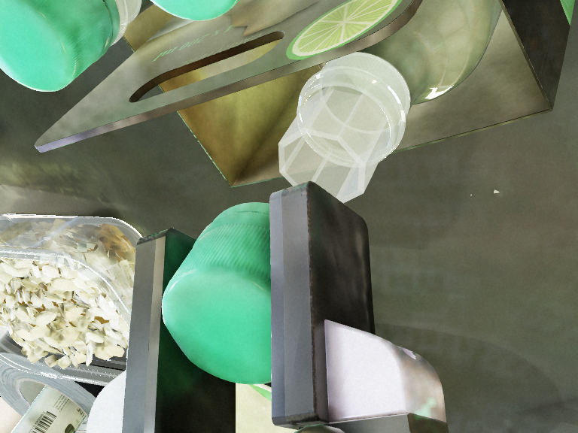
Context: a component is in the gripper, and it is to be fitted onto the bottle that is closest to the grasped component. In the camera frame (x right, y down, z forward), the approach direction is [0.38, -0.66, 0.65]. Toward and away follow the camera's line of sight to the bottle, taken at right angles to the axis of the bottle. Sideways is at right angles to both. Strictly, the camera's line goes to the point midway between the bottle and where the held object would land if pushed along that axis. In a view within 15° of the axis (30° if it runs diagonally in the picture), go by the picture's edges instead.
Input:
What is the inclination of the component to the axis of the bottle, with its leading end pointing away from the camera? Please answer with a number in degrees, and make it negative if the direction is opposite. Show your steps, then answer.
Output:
If it were straight, the component would be seen about 53° from end-on
It's seen about 41° from end-on
Its rear end leans 53 - 41 = 12° closer to the camera, so its leading end points farther from the camera
=> 12
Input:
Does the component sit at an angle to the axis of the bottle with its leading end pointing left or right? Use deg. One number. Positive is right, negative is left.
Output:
-1
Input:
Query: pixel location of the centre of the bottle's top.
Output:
[320, 168]
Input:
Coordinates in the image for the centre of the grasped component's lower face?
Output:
[268, 259]
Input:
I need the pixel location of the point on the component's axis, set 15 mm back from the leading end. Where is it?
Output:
[241, 309]
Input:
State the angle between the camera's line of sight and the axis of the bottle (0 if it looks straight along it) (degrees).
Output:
44
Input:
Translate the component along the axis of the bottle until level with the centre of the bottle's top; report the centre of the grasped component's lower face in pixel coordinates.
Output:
[320, 168]
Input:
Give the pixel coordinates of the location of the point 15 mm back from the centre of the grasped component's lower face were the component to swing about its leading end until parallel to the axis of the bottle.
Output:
[234, 319]
